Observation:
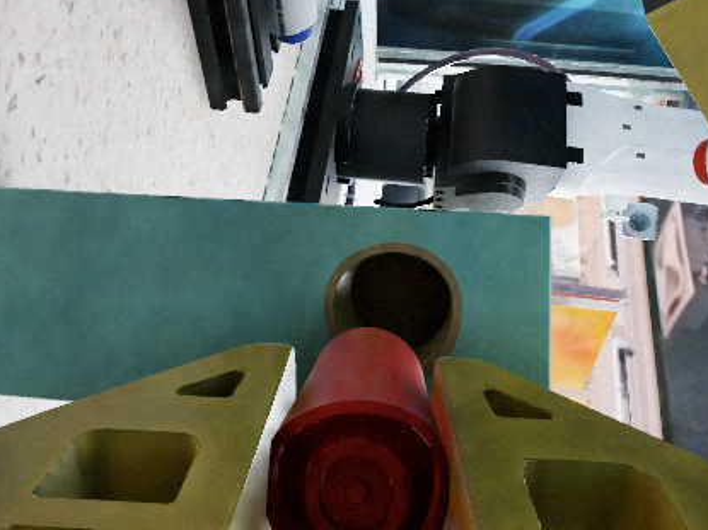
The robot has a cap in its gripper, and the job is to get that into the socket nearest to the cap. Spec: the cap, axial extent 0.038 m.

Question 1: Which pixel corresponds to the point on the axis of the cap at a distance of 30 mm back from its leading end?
(359, 466)

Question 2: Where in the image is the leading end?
(367, 385)

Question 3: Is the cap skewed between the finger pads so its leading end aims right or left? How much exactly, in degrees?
right, 1°

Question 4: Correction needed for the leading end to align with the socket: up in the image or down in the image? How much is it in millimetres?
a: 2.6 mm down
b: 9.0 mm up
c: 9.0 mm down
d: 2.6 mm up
b

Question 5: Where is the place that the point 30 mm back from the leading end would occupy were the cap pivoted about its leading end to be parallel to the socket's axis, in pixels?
(340, 447)

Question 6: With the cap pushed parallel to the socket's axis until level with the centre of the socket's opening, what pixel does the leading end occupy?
(371, 377)

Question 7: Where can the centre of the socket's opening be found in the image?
(392, 312)

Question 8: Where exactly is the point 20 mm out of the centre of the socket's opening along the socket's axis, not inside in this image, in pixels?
(382, 332)

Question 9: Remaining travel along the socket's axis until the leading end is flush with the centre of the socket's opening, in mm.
Hard to tell from nearly end-on: probably 0 to 7 mm. A side view would settle it.

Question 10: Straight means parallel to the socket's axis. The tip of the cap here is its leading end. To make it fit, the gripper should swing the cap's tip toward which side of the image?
Right

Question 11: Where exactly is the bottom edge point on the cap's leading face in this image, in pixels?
(368, 445)

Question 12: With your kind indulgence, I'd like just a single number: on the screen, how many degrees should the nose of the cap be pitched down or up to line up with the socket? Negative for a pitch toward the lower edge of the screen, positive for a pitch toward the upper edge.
-3°
